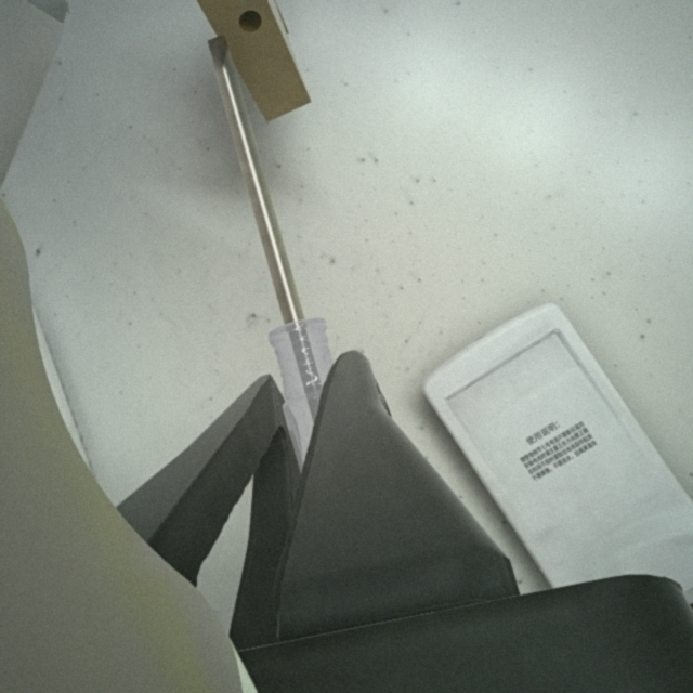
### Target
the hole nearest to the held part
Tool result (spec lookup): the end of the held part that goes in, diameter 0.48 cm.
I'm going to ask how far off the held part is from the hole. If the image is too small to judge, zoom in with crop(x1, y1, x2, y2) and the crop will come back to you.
crop(110, 0, 340, 230)
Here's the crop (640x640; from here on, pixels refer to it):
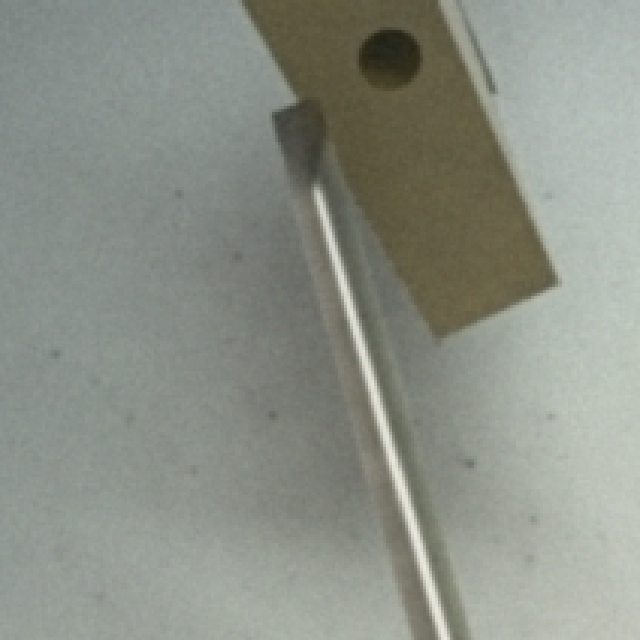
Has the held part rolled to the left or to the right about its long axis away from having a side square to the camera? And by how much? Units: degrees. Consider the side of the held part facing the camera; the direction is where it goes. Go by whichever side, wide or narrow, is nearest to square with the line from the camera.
14° left
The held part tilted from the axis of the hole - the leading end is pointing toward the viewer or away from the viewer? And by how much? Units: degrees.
15° toward
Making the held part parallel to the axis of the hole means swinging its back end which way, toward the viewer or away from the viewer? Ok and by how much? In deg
15° toward
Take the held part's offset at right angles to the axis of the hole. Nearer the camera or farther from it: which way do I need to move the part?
Farther from it.
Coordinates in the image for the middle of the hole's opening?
(390, 60)
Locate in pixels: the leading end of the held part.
(294, 105)
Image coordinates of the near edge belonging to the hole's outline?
(381, 30)
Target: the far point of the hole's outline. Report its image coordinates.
(398, 88)
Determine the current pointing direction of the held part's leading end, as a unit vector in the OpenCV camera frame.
[-0.27, -0.96, 0.08]
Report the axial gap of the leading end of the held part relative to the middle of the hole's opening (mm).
6
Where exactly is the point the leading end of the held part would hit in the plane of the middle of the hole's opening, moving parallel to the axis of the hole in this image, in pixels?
(280, 56)
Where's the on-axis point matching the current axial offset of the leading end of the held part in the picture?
(406, 107)
